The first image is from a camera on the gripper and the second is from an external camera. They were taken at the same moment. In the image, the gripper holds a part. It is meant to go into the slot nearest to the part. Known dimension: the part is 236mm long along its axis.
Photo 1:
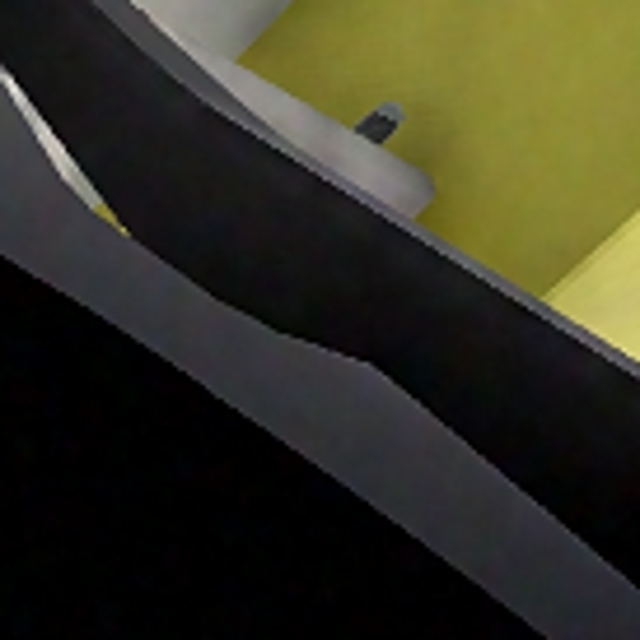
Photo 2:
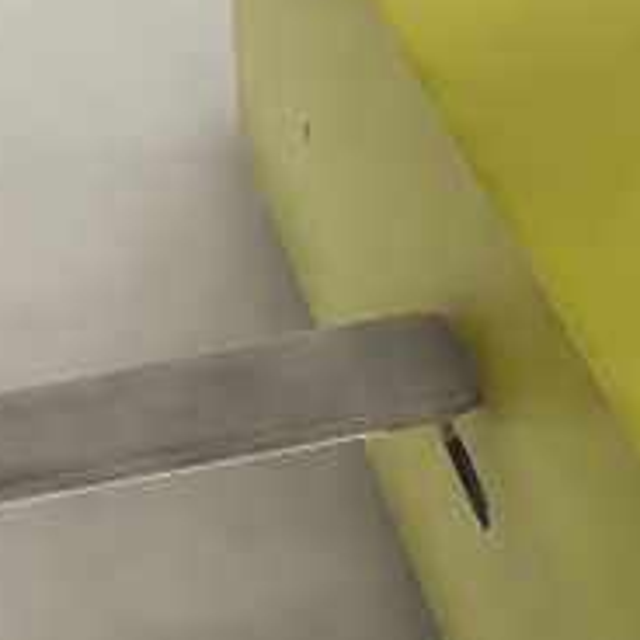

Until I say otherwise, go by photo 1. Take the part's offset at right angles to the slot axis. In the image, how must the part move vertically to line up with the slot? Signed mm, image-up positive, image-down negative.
+4.6 mm
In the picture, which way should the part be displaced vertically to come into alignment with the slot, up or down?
Up
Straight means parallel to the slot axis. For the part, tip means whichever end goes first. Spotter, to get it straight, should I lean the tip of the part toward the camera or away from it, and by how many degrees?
Away from the camera, 4°
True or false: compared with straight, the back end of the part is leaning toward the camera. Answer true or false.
false
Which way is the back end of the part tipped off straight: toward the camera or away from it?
The back end is tipped away from the camera.
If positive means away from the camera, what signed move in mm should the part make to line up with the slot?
+9.2 mm
